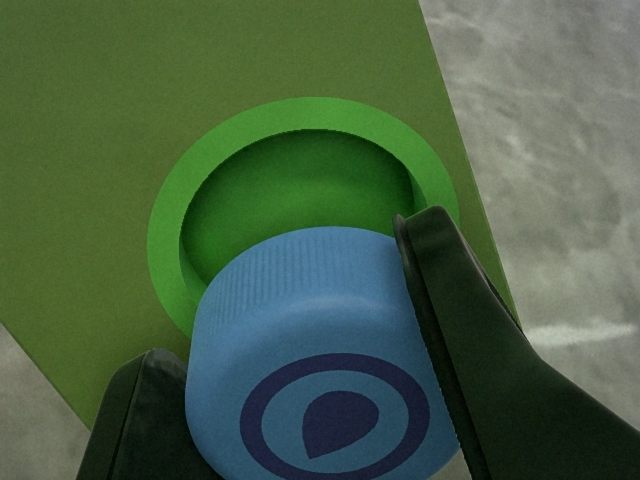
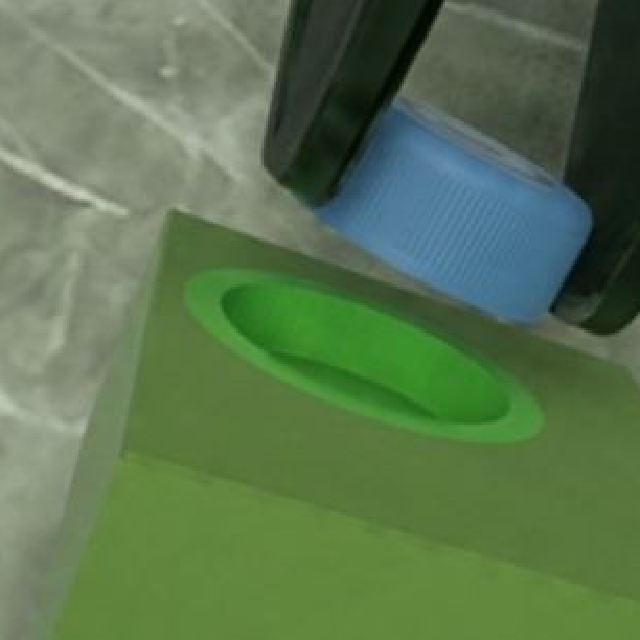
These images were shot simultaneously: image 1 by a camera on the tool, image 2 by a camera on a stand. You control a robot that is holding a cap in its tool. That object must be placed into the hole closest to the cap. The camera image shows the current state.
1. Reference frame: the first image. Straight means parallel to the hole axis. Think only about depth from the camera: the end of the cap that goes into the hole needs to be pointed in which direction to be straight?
Away from the camera
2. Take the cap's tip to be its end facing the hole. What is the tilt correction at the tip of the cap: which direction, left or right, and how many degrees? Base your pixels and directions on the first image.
Left, 7°
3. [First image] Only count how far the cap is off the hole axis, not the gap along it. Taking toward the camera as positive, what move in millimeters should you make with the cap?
6.4 mm
